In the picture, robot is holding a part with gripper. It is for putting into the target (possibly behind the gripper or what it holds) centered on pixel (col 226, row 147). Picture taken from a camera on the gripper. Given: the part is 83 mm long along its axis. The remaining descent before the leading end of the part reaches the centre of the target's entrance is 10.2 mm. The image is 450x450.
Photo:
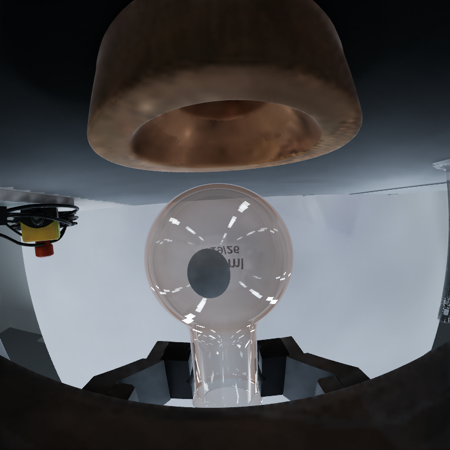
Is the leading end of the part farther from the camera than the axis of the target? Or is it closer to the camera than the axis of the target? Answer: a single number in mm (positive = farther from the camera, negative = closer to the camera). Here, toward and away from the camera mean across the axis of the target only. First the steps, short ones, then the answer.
Leading end at (215,186), target at (226,147)
Gap along the axis ≈ 10.2 mm
Pushed straight in, it lands at (213,159)
Its miss has a component of 11.3 px farther from the camera
Scale that way ≈ 0.8 px/mm
Offset = 11.3 / 0.8 = 14.1 mm
=> 14.1
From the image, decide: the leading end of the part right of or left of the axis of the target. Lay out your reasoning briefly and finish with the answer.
Leading end at (215,186), target at (226,147)
Gap along the axis ≈ 10.2 mm
Pushed straight in, it lands at (213,159)
Its miss has a component of 13.5 px left
Scale that way ≈ 3.02 px/mm
Offset = 13.5 / 3.02 = 4.5 mm
=> Left
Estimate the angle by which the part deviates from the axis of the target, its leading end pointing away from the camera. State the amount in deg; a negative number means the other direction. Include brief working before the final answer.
Leading end at (215,186)
50 mm back along its center line: (222,327)
If it were straight, that would be at (224,318)
The difference has a component of 10.9 px closer to the camera
At about 1.23 px/mm, that's 10.9 / 1.23 = 8.9 mm
Its tail end leans asin(8.9 / 50) = 10° that way, so its leading end points farther from the camera
=> 10
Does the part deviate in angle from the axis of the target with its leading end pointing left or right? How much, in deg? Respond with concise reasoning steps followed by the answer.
Leading end at (215,186)
50 mm back along its center line: (222,327)
If it were straight, that would be at (224,318)
The difference has a component of 1.5 px left
At about 2.71 px/mm, that's 1.5 / 2.71 = 0.6 mm
Its tail end leans asin(0.6 / 50) = 1° that way, so its leading end points right
=> Right, 1 degree
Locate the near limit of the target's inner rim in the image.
(228,102)
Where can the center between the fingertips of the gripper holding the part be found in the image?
(225,355)
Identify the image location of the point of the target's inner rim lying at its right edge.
(314,145)
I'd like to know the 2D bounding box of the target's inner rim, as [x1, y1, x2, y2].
[129, 101, 321, 167]
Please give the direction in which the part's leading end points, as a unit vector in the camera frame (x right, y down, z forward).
[-0.06, -0.99, 0.13]
